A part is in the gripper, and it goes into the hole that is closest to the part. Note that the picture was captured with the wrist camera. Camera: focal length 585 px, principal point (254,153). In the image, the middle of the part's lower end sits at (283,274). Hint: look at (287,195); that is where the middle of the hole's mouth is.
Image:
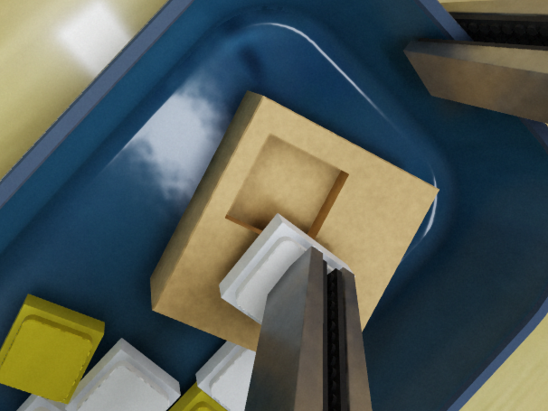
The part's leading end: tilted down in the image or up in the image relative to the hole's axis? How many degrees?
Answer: Up, 3 degrees

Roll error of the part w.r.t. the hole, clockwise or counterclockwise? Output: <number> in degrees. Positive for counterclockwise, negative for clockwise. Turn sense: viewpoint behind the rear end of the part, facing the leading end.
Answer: -10

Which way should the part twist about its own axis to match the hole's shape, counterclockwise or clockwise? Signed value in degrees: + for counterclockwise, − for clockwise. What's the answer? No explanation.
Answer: 10
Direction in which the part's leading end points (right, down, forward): [-0.12, -0.21, 0.97]

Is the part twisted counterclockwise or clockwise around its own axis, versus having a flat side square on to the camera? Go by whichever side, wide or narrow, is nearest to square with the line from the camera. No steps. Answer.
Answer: Counterclockwise
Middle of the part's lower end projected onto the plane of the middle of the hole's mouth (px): (276,263)

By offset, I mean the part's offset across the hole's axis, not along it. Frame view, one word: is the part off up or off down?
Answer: down

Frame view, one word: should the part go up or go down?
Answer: up
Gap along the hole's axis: 10.4 mm

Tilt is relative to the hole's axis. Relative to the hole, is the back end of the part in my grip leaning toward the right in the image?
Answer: No

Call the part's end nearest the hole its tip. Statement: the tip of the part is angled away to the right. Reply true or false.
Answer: true
